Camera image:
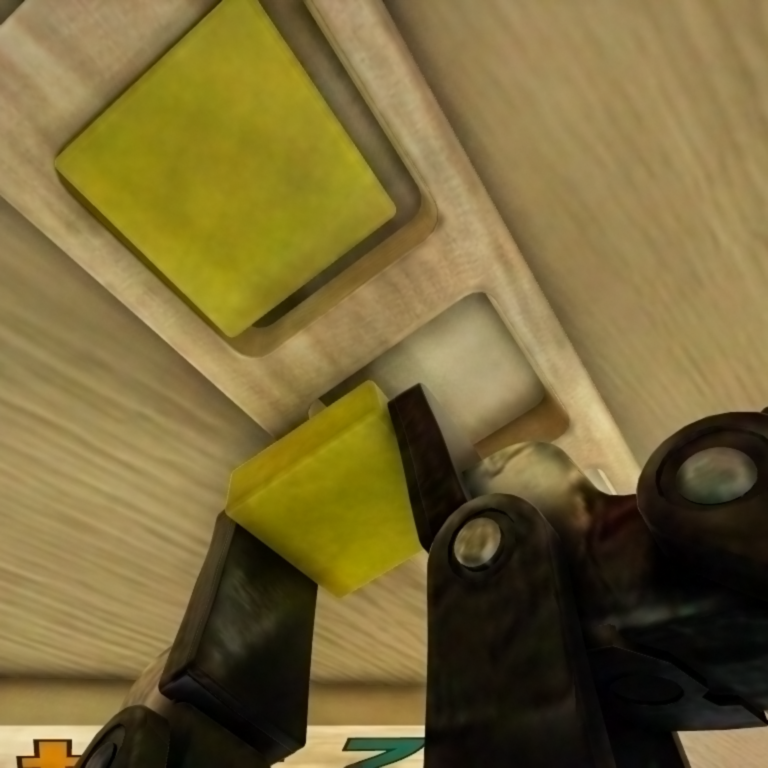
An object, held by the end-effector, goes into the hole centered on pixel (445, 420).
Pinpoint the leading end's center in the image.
[350, 476]
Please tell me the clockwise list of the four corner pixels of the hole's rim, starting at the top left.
[298, 412], [486, 281], [576, 428], [414, 525]
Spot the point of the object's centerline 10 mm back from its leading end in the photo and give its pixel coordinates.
[355, 514]
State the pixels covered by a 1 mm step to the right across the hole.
5.3
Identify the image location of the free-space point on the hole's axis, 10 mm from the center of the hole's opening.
[459, 453]
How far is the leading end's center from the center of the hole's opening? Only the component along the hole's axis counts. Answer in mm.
2.9 mm
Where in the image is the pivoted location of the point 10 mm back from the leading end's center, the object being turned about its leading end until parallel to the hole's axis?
[355, 515]
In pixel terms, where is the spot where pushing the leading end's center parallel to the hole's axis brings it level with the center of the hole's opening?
[349, 466]
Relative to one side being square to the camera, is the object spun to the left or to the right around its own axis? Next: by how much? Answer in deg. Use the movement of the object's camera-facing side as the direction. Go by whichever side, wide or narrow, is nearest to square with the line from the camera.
Left, 31°
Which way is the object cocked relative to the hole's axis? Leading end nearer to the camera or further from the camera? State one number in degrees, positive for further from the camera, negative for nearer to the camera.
0
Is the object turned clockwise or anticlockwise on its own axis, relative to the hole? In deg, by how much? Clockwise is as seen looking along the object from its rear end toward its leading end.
Clockwise, 1°
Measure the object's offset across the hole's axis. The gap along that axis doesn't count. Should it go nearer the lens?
Yes
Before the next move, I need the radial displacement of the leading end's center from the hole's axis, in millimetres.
20.8 mm
